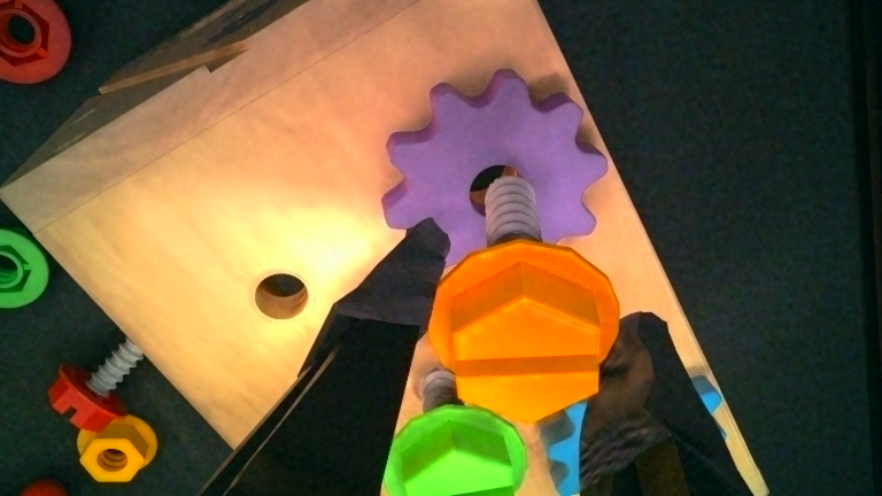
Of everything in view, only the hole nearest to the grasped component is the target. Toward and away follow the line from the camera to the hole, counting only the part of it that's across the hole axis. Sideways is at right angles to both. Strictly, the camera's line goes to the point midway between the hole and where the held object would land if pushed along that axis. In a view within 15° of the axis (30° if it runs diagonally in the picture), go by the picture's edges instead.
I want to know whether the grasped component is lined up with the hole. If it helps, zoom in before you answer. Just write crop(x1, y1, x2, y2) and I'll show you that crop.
crop(420, 120, 610, 310)
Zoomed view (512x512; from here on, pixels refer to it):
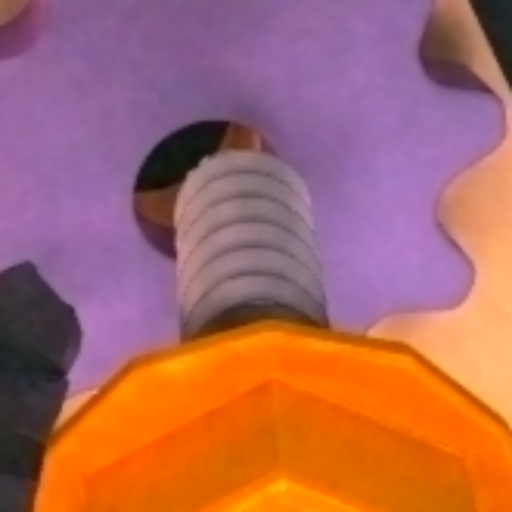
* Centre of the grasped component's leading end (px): [242, 203]
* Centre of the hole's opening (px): [209, 193]
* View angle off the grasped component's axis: 29°
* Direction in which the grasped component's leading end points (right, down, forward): [0.03, -0.54, 0.84]
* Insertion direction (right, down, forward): [-0.16, -0.43, 0.89]
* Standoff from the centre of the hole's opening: 4.4 mm
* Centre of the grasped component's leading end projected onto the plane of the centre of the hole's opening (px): [230, 183]
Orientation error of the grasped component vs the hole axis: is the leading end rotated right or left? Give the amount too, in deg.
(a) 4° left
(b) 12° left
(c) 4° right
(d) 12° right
d
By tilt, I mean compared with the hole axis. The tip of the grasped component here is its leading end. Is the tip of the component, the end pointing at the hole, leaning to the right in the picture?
Yes
